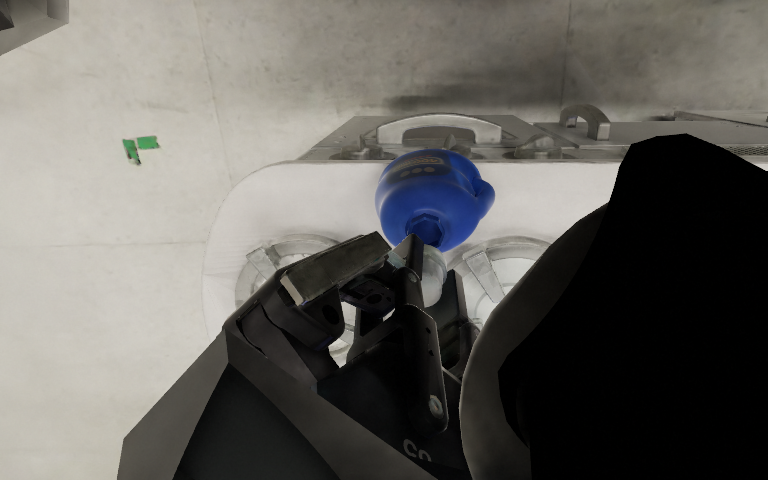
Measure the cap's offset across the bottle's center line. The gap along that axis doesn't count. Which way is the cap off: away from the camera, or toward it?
away
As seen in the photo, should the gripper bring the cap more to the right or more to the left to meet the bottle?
It should bring it more to the right.
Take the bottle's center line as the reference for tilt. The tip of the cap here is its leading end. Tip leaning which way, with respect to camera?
Toward the camera.
